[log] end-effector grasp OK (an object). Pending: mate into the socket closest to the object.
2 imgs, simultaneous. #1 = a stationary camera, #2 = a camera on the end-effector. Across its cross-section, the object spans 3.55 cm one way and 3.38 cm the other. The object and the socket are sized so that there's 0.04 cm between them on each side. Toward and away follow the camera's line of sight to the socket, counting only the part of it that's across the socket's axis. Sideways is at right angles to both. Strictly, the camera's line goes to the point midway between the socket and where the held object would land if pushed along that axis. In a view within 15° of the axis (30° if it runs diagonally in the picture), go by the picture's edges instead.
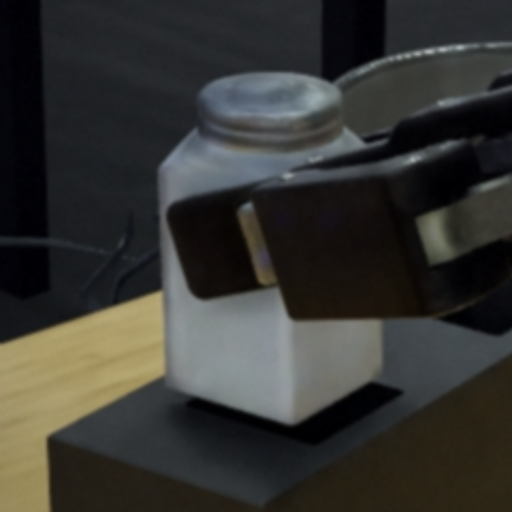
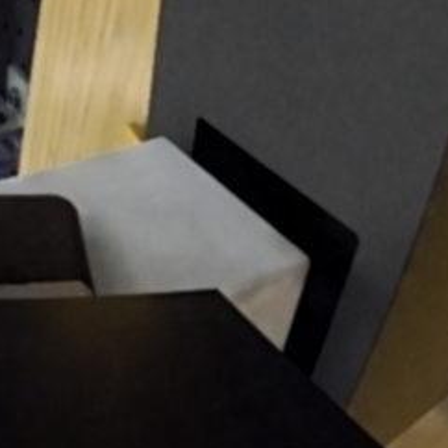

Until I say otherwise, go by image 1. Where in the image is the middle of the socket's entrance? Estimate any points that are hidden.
[295, 398]
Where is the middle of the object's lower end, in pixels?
[274, 381]
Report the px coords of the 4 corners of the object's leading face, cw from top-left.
[163, 388], [257, 338], [384, 374], [293, 428]
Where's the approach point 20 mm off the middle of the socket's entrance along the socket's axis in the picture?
[295, 315]
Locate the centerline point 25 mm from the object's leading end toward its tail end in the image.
[273, 276]
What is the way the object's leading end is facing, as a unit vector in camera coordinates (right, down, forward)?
[-0.03, 0.91, 0.41]
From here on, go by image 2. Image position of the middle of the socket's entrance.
[251, 257]
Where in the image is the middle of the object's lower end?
[214, 272]
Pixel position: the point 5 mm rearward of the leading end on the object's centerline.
[190, 283]
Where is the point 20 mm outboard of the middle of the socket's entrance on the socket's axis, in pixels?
[148, 302]
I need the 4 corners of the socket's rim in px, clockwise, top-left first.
[197, 114], [361, 236], [303, 396], [173, 270]
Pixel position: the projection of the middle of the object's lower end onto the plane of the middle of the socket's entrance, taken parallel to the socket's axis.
[236, 263]
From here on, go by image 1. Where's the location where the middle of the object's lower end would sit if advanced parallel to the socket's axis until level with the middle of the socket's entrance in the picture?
[275, 400]
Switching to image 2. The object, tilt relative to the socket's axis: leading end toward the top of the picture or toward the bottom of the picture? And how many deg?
0°
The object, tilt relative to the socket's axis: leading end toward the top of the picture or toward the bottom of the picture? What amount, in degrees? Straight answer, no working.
0°
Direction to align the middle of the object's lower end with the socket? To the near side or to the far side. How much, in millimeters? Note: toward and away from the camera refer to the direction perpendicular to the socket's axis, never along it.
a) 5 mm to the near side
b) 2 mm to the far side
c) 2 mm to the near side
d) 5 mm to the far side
a
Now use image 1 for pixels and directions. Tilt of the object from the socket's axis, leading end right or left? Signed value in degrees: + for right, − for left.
0
